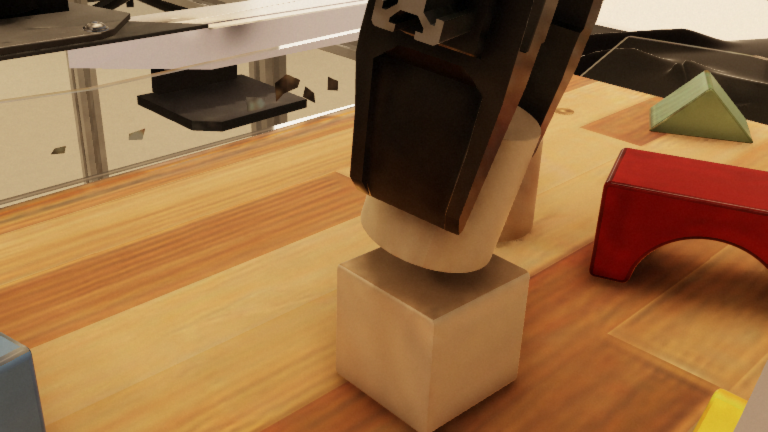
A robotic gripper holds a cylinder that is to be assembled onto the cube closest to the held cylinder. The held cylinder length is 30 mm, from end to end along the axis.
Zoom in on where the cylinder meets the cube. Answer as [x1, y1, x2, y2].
[270, 22, 680, 432]
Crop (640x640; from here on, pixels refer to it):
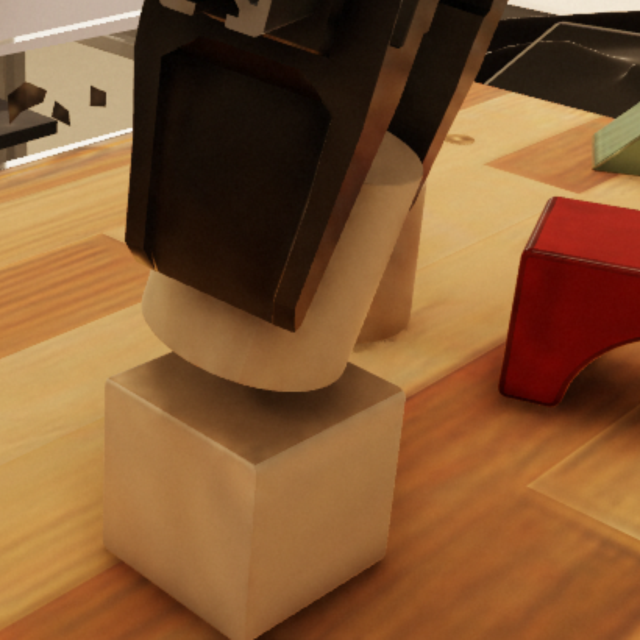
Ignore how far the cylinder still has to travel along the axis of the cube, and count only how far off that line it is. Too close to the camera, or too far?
Too far.
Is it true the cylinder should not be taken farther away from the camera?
Yes
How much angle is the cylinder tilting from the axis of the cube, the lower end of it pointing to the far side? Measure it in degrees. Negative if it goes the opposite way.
0
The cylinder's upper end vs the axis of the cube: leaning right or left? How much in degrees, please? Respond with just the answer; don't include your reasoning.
right, 14°
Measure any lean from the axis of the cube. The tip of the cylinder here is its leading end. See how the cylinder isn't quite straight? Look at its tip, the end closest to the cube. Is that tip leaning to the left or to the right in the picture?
Left
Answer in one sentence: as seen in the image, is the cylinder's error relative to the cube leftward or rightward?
Its error is leftward.
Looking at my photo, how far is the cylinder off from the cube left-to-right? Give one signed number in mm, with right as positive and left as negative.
-2 mm
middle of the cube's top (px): [255, 381]
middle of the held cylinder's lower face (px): [243, 332]
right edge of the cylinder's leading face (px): [344, 362]
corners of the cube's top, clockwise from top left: [101, 375], [255, 312], [410, 388], [255, 466]
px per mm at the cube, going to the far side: 3.6
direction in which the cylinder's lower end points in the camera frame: [-0.28, 0.85, 0.44]
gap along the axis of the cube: 7 mm
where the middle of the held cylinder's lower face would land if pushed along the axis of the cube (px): [240, 374]
